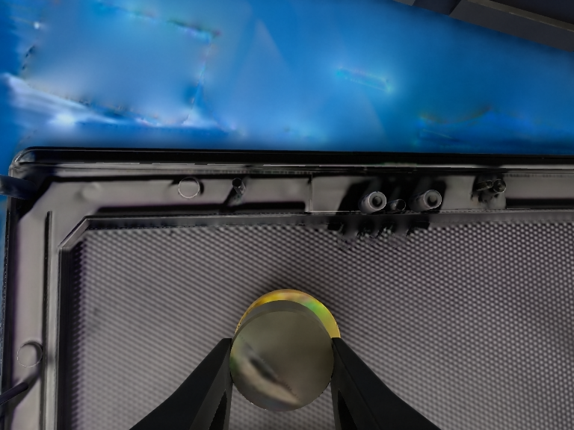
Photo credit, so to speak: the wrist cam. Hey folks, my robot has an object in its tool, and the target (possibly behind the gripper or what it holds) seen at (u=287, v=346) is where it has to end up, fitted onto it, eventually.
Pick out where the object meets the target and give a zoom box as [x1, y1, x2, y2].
[160, 220, 370, 430]
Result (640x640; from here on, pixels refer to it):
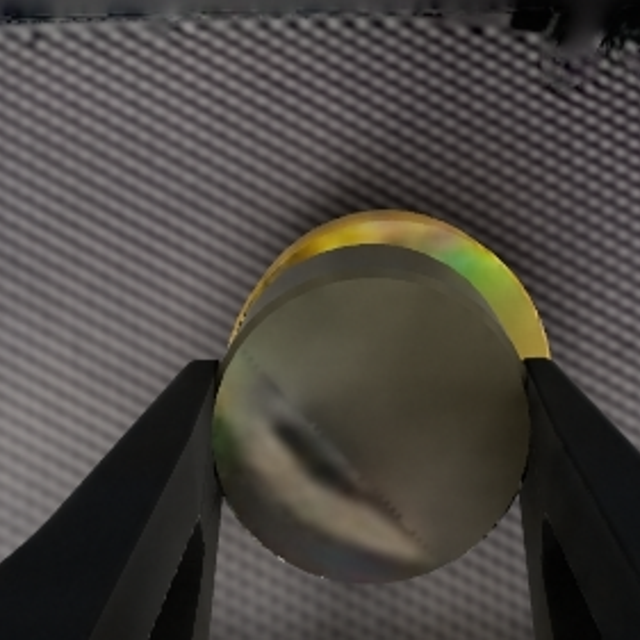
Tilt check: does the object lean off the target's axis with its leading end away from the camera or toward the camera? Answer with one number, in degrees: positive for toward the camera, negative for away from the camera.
+9
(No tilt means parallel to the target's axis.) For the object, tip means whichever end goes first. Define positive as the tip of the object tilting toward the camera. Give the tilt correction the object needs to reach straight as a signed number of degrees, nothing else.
-9
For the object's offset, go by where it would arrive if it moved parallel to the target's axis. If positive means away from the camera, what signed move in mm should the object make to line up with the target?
+3.7 mm
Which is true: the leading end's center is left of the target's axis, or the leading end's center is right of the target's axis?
Left
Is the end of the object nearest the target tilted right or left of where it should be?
right
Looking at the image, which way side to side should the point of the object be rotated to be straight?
Left
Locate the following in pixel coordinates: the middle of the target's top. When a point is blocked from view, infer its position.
(389, 386)
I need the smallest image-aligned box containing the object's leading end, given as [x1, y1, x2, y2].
[226, 243, 513, 519]
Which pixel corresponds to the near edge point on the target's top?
(364, 218)
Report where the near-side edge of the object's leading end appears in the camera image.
(348, 244)
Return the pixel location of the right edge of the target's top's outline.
(553, 357)
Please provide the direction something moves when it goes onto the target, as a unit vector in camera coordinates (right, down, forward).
[-0.05, 0.08, 1.00]
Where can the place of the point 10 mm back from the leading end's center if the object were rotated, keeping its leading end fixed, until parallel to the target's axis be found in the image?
(374, 415)
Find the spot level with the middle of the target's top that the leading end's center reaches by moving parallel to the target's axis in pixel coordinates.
(367, 357)
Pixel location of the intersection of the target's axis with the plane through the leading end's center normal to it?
(394, 414)
